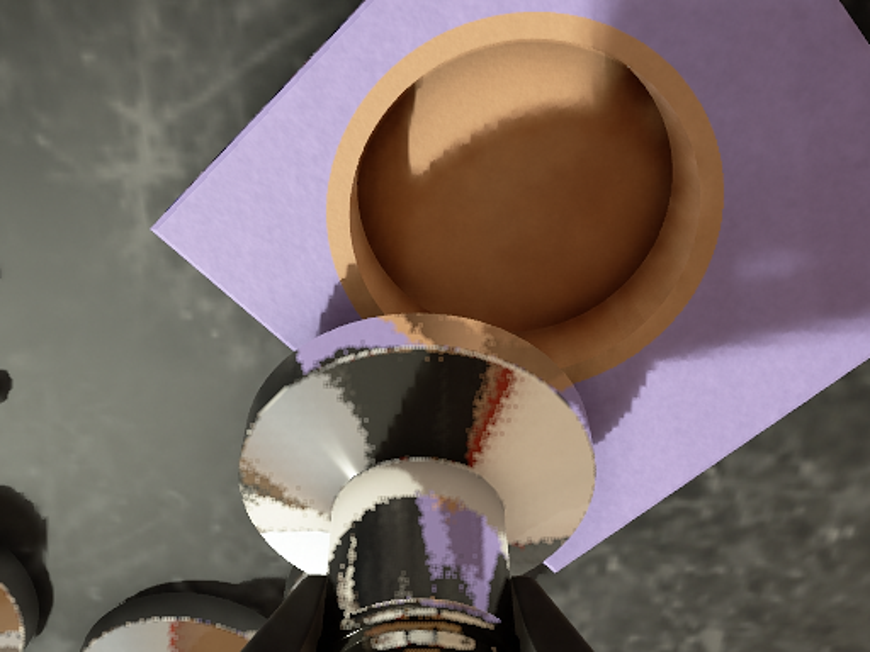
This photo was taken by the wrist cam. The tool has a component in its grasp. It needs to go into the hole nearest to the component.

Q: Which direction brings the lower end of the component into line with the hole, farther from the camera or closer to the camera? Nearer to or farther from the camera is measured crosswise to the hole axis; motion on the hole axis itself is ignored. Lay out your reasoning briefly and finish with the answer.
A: Leading end at [418, 453], hole at [524, 222]
Gap along the axis ≈ 15.9 mm
Pushed straight in, it lands at [418, 402]
Its miss has a component of 166.8 px farther from the camera
Scale that way ≈ 5.17 px/mm
Offset = 166.8 / 5.17 = 32.3 mm
=> closer

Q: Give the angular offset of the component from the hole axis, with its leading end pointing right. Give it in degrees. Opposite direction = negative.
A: 1

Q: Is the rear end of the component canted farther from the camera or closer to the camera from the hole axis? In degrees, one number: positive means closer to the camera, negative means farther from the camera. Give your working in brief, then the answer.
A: Leading end at [418, 453]
30 mm back along its center line: [417, 609]
If it were straight, that would be at [416, 586]
The difference has a component of 25.1 px farther from the camera
At about 5.58 px/mm, that's 25.1 / 5.58 = 4.5 mm
Its rear end leans asin(4.5 / 30) = 9° that way, so its leading end points closer to the camera
=> -9
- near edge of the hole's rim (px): [511, 40]
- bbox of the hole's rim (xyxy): [349, 39, 700, 373]
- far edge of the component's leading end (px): [437, 562]
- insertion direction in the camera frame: [-0.01, -0.45, 0.89]
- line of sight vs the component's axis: 44°
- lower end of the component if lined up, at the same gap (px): [536, 258]
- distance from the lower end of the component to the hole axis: 38.8 mm
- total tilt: 9°
